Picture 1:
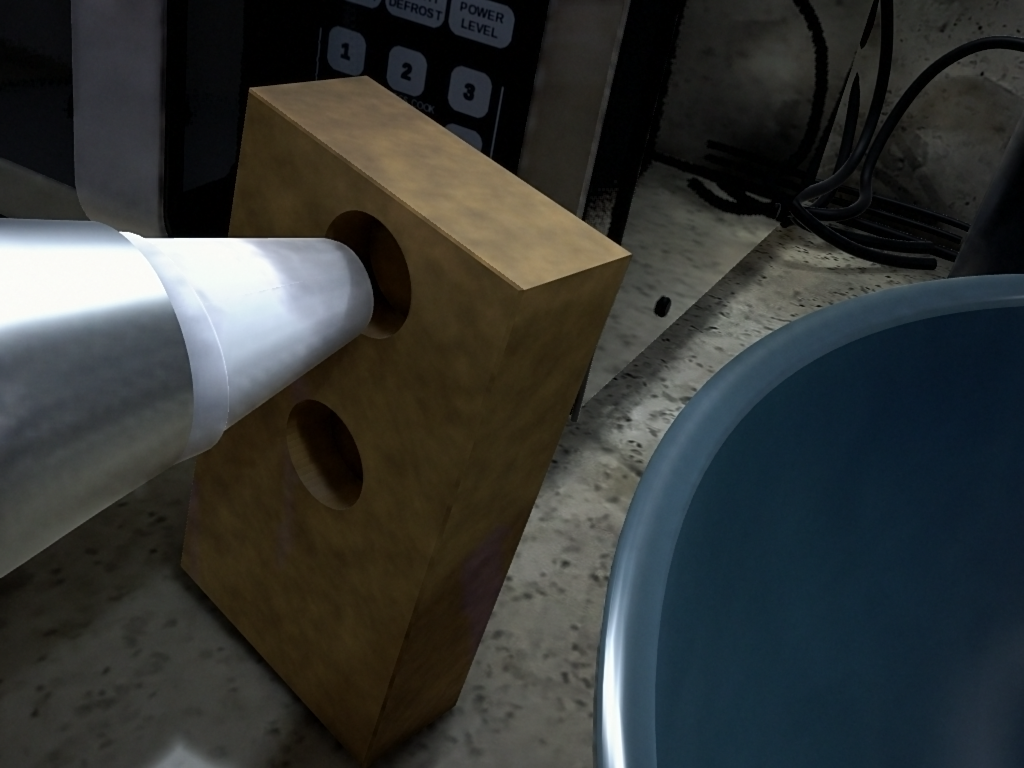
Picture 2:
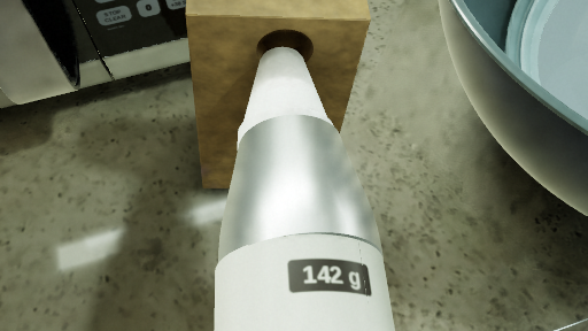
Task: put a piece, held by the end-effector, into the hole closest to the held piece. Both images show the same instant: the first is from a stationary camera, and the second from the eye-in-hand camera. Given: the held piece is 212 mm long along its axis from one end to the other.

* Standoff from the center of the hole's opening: 2.1 mm
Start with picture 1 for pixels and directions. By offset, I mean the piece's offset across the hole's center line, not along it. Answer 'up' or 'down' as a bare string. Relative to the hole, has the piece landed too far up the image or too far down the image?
down
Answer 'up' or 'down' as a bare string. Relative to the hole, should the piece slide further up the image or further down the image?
up
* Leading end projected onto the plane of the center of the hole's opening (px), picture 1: [357, 284]
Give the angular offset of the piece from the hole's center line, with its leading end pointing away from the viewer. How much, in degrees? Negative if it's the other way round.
0
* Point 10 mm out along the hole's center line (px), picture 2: [286, 68]
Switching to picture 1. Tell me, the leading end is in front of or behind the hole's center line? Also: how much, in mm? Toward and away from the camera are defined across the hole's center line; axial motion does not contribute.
Behind, 2.9 mm
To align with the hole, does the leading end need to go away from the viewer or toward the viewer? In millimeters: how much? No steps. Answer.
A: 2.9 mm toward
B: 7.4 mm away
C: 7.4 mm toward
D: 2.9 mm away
A
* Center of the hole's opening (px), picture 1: [365, 275]
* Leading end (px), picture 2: [281, 58]
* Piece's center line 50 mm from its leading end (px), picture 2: [289, 159]
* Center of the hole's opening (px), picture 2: [285, 50]
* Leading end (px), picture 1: [348, 286]
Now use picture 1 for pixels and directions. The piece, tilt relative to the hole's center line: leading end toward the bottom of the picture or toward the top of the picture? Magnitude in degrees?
0°
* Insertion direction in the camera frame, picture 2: [-0.07, -0.84, 0.54]
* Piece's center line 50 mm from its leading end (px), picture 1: [84, 361]
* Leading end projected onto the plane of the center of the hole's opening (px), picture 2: [281, 55]
